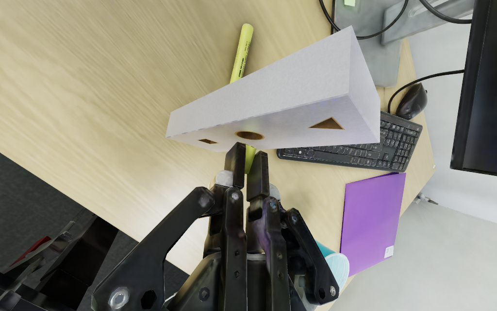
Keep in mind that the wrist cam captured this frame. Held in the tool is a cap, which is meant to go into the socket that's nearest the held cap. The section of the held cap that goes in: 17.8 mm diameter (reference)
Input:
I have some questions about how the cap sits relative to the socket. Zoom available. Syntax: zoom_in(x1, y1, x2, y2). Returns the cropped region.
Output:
zoom_in(200, 90, 300, 190)
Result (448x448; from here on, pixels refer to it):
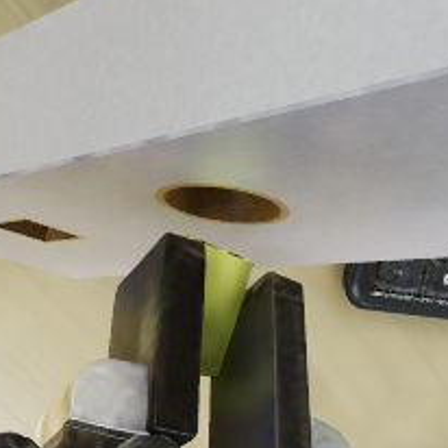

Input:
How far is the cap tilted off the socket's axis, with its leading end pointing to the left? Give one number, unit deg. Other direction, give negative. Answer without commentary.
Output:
-14

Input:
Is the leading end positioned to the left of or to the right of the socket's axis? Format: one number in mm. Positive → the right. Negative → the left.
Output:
0

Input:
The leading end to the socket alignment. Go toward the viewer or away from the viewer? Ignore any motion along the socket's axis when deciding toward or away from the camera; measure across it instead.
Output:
Toward

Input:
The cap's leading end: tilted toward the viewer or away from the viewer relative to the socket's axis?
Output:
Toward

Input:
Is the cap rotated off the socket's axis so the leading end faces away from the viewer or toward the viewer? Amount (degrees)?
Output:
Toward, 15 degrees

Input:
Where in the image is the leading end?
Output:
(218, 248)

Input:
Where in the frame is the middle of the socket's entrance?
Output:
(222, 205)

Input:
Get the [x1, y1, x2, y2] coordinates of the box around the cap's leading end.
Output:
[181, 233, 254, 263]

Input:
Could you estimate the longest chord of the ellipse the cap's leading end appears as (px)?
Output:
79 px

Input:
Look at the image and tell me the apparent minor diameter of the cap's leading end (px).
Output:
4 px

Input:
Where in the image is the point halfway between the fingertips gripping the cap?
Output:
(209, 282)

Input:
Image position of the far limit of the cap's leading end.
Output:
(220, 247)

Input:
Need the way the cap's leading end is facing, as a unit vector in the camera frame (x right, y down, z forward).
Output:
[0.37, -0.92, -0.10]

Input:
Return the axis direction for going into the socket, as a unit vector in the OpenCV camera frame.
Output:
[0.13, -0.98, 0.16]

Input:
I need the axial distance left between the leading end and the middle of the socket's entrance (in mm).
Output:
7 mm

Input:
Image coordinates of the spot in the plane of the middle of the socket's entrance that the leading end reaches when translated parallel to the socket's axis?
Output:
(223, 212)

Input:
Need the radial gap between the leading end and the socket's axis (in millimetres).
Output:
4 mm
